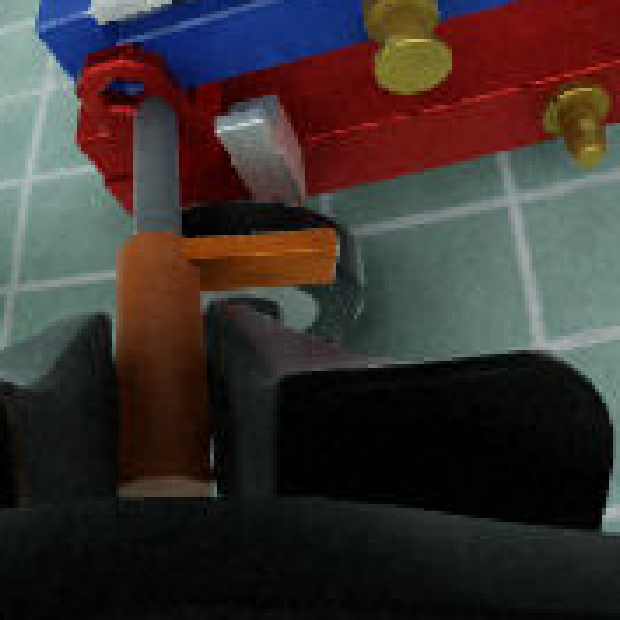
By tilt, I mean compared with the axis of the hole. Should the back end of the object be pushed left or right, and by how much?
Left, 2.9°

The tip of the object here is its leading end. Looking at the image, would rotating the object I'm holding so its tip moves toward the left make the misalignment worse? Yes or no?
Yes

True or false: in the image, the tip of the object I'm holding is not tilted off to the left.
False

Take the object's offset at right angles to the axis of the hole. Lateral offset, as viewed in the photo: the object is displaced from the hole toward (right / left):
Right

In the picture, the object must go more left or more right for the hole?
More left

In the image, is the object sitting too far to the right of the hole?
Yes

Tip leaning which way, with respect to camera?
Away from the camera.

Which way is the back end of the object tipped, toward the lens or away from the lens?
Toward the lens
